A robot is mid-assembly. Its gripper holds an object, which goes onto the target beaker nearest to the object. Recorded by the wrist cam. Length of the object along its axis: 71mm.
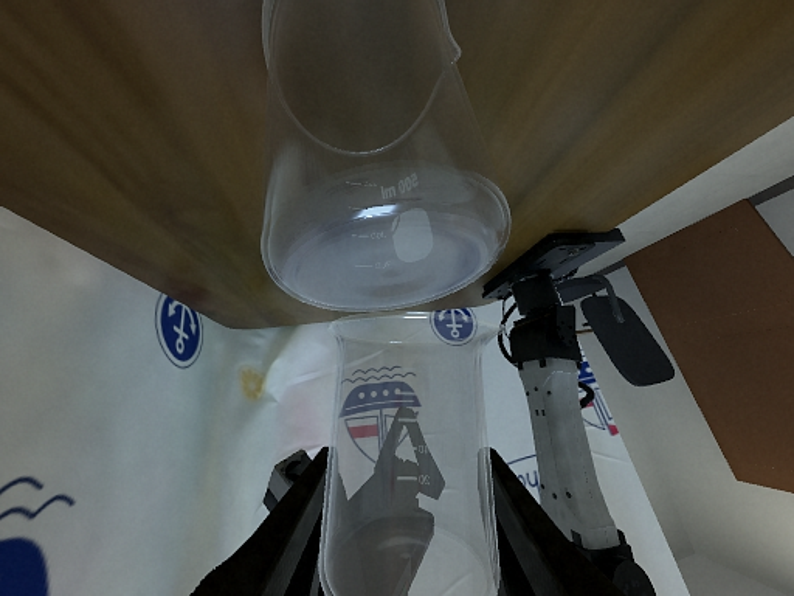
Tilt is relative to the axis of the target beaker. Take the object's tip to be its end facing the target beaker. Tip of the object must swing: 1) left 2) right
1
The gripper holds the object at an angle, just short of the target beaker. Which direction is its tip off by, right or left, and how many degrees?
Right, 10 degrees
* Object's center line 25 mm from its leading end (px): (414, 402)
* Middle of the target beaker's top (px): (393, 281)
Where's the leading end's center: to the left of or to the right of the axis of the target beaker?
Right
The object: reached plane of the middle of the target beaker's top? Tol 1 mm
No
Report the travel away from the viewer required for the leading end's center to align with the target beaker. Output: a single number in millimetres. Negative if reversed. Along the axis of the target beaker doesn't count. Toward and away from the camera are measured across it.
-7.4
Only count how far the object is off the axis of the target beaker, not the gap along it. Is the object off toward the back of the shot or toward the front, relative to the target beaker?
Toward the back
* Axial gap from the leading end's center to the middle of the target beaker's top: 17.9 mm
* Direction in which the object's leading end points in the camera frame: [0.02, -0.95, 0.31]
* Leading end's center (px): (414, 330)
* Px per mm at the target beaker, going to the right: 2.7
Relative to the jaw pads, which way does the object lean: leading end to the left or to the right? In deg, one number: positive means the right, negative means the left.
0
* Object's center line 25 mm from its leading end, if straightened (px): (426, 401)
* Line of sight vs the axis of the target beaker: 67°
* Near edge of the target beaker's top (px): (378, 215)
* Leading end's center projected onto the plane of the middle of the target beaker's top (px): (406, 286)
